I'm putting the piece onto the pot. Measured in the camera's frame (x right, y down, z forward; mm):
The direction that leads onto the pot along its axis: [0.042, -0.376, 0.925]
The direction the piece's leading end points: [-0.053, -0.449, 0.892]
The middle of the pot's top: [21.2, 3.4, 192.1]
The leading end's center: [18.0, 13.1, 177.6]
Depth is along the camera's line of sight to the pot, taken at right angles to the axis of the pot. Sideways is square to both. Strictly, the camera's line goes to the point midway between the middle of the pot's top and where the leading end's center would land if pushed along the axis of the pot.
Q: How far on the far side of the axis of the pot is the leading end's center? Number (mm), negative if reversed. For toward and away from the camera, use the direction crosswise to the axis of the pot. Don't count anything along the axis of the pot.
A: 3.1
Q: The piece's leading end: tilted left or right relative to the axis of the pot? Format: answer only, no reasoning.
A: Left
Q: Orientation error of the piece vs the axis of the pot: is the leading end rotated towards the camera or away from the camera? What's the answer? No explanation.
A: Towards
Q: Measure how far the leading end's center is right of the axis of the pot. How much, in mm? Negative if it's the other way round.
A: -3.0
